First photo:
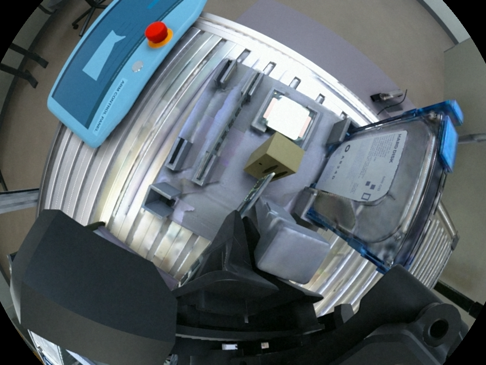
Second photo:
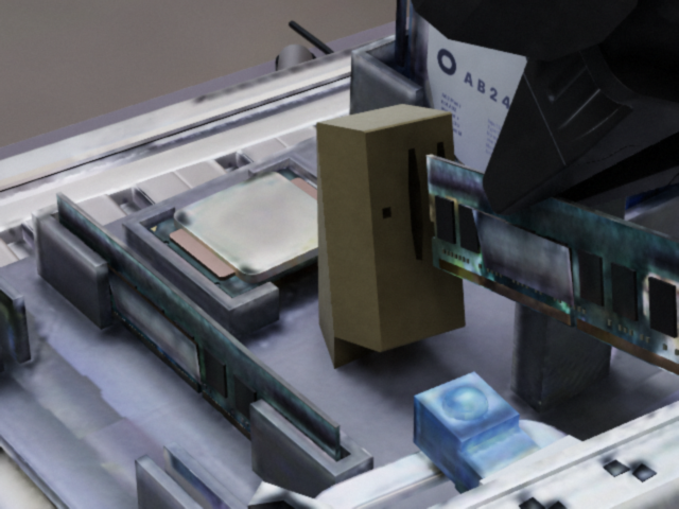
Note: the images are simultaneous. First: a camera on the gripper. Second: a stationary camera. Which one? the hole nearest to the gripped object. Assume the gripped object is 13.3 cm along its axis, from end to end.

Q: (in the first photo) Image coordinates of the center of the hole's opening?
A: (269, 169)

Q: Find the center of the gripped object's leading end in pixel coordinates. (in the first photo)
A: (266, 176)

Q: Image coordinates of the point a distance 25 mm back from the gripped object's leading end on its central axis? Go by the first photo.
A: (249, 198)

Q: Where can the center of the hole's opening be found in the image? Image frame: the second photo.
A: (415, 205)

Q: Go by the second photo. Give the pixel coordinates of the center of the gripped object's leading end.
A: (432, 210)

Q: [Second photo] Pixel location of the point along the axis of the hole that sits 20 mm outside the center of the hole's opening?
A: (462, 216)

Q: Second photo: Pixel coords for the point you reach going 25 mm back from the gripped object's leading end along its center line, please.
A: (477, 228)

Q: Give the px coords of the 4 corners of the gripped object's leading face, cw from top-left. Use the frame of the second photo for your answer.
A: (426, 155), (431, 154), (437, 265), (432, 266)

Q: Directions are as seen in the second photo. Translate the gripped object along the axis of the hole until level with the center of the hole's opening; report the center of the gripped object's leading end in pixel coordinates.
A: (416, 206)

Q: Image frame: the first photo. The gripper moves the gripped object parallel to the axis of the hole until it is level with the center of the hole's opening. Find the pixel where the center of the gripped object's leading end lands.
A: (269, 169)

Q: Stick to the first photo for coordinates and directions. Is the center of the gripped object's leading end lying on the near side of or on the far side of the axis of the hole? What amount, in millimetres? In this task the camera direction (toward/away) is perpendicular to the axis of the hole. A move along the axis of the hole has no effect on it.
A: 0.4 mm to the far side

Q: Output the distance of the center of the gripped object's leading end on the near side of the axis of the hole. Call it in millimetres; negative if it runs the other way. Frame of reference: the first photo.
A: -0.4

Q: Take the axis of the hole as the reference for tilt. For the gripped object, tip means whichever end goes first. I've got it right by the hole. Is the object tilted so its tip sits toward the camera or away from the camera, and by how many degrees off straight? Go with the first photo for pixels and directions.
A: Tip away from the camera, 3°

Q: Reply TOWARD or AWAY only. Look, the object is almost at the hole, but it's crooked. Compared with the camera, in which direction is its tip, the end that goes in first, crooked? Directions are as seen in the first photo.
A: AWAY

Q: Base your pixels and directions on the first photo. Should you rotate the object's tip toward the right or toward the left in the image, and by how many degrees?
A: Toward the left, 11°

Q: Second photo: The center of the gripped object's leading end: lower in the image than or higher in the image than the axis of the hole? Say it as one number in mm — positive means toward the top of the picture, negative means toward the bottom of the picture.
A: -0.3
